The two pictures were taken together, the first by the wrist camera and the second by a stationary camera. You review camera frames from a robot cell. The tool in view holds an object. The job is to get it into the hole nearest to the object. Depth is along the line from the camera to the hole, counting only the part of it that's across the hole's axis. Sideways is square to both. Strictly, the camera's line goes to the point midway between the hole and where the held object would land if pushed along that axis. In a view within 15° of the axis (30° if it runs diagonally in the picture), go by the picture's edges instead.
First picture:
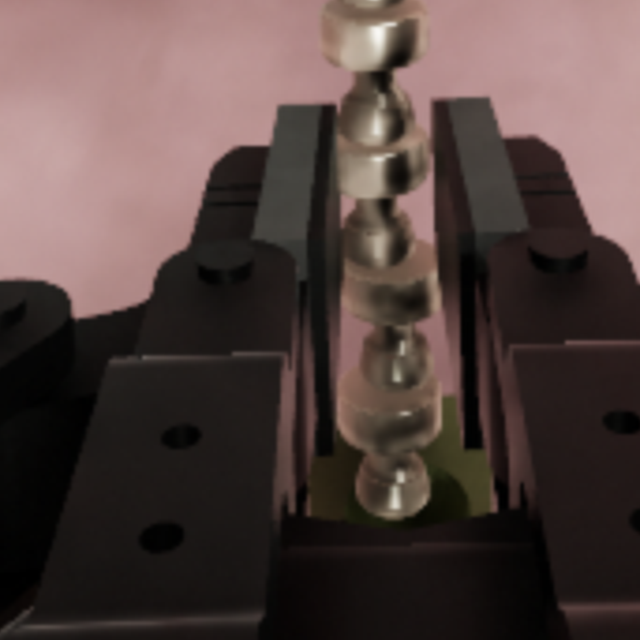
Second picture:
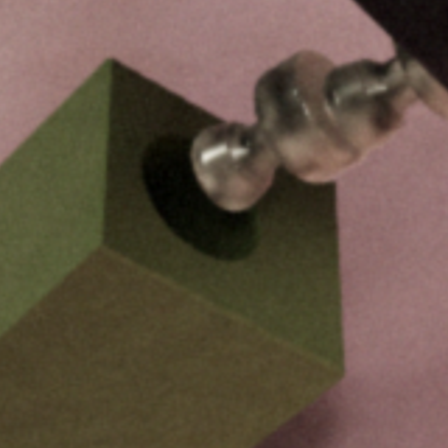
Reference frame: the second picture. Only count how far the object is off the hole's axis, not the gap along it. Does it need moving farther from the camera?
No.
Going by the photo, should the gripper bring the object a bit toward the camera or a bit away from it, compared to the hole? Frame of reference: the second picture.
A bit toward the camera, 2 mm.
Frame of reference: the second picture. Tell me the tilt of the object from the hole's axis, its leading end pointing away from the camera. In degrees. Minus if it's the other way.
-6.1
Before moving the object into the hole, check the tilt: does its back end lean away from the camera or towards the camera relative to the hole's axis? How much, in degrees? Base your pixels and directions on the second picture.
away, 6.1 degrees
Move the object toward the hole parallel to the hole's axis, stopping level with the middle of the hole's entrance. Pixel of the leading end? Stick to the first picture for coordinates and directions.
(393, 510)
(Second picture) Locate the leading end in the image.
(212, 177)
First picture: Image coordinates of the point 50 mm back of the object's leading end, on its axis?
(378, 127)
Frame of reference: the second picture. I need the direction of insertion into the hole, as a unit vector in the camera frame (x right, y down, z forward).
[-0.59, 0.56, 0.58]
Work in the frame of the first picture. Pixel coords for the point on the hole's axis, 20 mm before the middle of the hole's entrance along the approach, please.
(404, 388)
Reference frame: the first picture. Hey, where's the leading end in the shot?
(393, 501)
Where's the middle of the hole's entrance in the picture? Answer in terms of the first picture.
(407, 510)
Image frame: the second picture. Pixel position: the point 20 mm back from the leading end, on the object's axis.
(364, 87)
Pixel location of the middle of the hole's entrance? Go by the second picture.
(201, 196)
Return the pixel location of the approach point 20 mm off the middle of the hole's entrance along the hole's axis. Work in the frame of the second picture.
(325, 86)
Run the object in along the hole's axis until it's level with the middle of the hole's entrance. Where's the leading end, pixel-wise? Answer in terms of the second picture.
(203, 185)
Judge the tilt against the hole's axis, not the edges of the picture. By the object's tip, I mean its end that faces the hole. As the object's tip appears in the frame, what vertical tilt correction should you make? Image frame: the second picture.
Tip tilted down
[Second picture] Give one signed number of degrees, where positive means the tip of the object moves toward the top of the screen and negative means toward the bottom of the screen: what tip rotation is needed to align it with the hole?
-10.1
